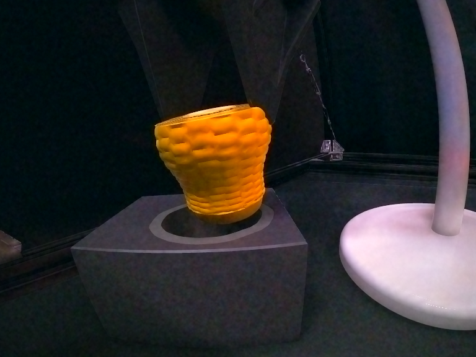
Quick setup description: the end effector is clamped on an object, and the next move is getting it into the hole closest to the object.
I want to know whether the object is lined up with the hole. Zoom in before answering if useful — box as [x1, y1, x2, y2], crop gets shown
[80, 20, 330, 270]
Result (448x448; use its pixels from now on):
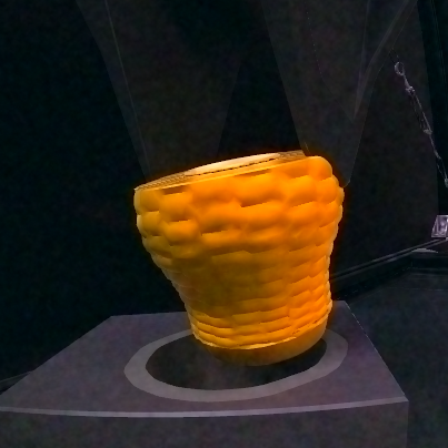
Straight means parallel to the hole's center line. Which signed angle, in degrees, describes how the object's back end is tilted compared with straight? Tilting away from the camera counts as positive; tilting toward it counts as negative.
-10°
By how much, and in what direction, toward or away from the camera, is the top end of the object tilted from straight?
10° toward the camera
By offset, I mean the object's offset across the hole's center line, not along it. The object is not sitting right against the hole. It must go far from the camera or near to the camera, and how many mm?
Near to the camera, by 1.6 mm.
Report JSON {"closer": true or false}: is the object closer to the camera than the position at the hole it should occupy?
{"closer": false}
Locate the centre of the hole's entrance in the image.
x=235, y=351
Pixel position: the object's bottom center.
x=266, y=334
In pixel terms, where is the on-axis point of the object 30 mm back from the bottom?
x=237, y=192
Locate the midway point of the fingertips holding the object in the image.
x=240, y=191
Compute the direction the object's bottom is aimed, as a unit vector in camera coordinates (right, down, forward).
[0.16, 0.92, 0.36]
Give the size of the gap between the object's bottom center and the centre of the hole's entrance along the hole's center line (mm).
2.6 mm
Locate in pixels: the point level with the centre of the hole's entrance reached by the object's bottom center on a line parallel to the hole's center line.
x=267, y=345
